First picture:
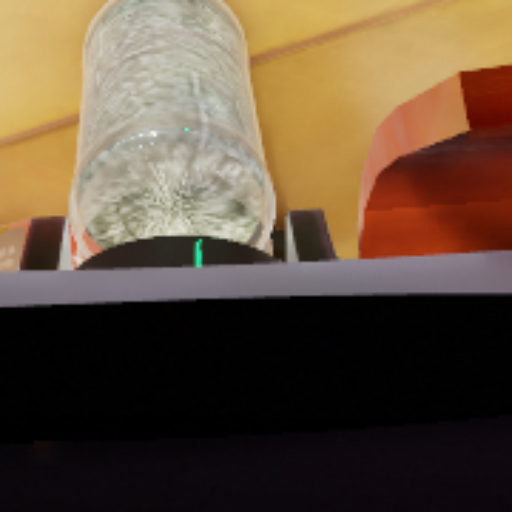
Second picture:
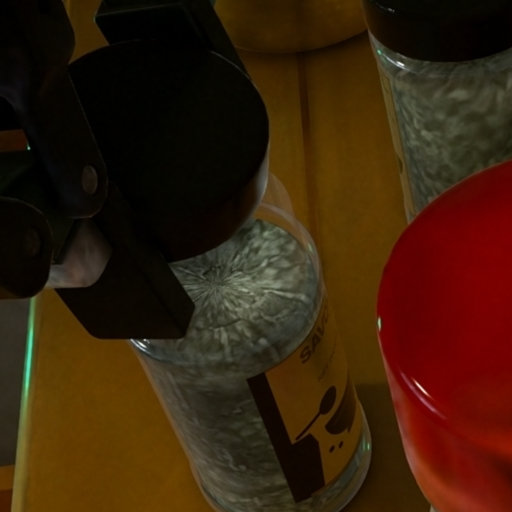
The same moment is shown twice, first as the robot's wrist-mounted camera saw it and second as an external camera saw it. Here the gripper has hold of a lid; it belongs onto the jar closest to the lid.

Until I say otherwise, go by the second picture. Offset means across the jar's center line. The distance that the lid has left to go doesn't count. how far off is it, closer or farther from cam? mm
farther, 3 mm

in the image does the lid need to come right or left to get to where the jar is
right

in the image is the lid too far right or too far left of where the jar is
too far left

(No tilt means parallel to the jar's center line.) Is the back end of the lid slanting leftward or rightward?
It slants rightward.

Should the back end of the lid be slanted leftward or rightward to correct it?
It should be slanted leftward.

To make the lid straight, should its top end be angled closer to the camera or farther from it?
It should be angled farther from the camera.

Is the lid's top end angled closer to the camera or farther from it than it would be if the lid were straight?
It's angled closer to the camera.

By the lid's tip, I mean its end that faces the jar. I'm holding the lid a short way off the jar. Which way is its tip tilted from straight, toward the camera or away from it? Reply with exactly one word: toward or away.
away
